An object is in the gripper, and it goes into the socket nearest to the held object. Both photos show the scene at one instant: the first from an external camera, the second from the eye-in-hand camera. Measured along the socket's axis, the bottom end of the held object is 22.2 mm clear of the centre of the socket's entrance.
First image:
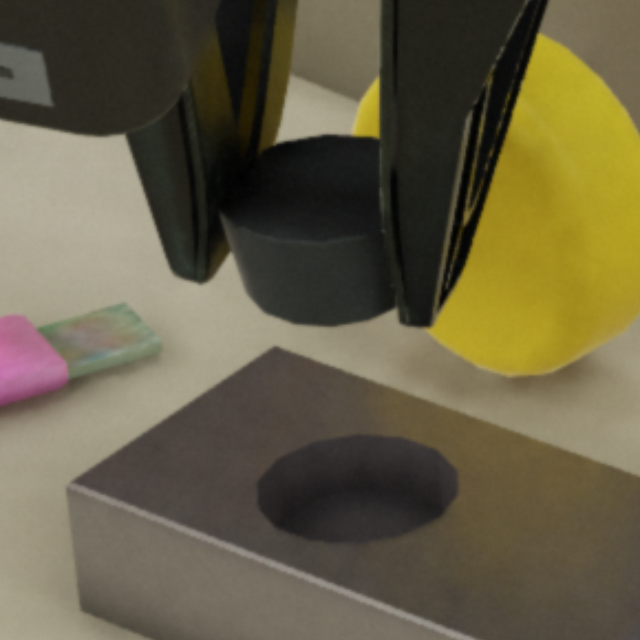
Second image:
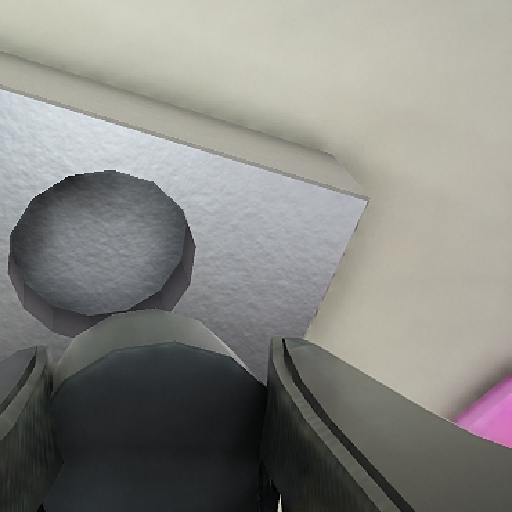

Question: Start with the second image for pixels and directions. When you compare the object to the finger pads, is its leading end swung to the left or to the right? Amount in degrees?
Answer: 6 degrees left
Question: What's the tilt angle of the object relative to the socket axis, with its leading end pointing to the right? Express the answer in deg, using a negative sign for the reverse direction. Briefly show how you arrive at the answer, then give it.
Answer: Leading end at (143, 389)
10 mm back along its center line: (155, 447)
If it were straight, that would be at (155, 449)
The difference has a component of 0.7 px to the right
At about 11.28 px/mm, that's 0.7 / 11.28 = 0.1 mm
Its tail end leans asin(0.1 / 10) = 1° that way, so its leading end points to the left
Answer: -1
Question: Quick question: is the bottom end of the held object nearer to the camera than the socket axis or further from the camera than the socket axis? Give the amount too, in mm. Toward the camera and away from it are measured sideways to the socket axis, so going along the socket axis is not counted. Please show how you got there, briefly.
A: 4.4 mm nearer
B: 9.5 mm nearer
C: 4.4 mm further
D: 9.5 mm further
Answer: The second image: leading end at (143, 389), socket at (101, 259)
The first image: leading end at (334, 285), socket at (357, 488)
Let g be the gap along the axis, d the offset away from the second image's camera, and s the offset to the right in the second image
s ≈ 1.7 mm
In the second image it looks 13.3 mm out along the axis: 0.42 g + 0.91 d - 0.02 s = 13.3
In the first image it looks 21.3 mm out along the axis: 0.85 g + 0.51 d + 0.12 s = 21.3
Solving: g = 22.2 mm, d = 4.4 mm
Answer: C
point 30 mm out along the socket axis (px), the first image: (337, 241)
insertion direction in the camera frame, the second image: [-0.04, -0.40, 0.92]
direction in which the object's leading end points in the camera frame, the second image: [-0.04, -0.38, 0.92]
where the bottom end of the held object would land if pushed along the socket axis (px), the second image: (122, 290)
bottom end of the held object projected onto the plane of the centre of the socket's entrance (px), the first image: (348, 465)
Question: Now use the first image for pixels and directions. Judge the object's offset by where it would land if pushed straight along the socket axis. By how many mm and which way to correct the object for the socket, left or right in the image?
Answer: 0.7 mm right
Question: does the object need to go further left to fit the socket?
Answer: no
